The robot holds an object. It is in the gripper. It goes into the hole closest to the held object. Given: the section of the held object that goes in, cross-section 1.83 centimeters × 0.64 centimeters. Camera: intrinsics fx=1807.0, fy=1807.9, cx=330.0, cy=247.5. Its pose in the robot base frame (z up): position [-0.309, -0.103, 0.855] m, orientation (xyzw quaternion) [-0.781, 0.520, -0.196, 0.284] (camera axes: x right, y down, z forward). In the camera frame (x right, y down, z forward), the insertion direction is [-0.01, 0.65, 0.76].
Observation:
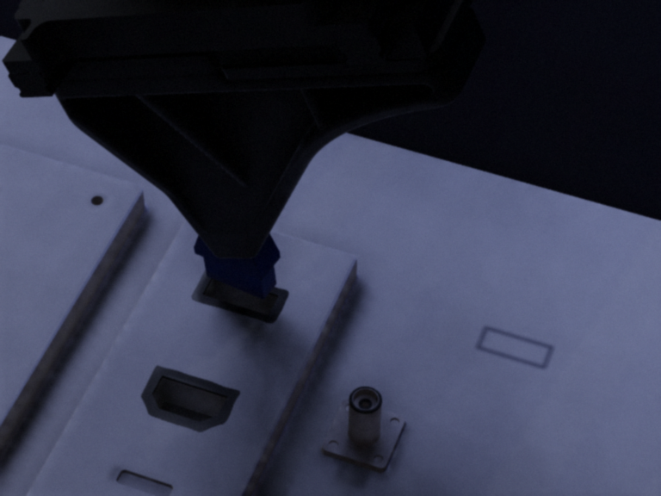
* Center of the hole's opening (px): (240, 295)
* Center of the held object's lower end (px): (241, 279)
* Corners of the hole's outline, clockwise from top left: (213, 274), (279, 295), (268, 315), (201, 294)
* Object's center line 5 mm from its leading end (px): (239, 267)
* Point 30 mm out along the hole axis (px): (237, 221)
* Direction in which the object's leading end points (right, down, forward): [0.07, 0.68, 0.73]
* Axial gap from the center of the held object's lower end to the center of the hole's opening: 7.1 mm
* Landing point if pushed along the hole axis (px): (242, 296)
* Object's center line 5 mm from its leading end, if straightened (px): (241, 267)
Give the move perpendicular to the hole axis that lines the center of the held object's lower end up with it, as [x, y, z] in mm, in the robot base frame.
[0.3, 0.6, 0.0]
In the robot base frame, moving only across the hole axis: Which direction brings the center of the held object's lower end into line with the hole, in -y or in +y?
+y
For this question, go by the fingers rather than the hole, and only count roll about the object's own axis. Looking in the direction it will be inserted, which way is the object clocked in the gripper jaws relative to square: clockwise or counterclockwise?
Clockwise
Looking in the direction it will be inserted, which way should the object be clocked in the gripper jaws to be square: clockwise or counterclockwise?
Counterclockwise
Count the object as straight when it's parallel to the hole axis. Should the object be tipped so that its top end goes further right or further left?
right
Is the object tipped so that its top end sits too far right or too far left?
left
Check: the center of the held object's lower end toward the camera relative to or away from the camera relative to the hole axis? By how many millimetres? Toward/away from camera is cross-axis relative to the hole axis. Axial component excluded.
Toward, 0.5 mm
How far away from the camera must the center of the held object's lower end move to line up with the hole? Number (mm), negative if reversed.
+0.5
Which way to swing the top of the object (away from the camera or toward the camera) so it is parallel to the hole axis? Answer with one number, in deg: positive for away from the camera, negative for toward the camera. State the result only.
-3
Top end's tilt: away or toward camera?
away
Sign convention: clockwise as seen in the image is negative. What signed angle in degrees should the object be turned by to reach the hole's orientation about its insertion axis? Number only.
10
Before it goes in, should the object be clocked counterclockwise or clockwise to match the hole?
counterclockwise
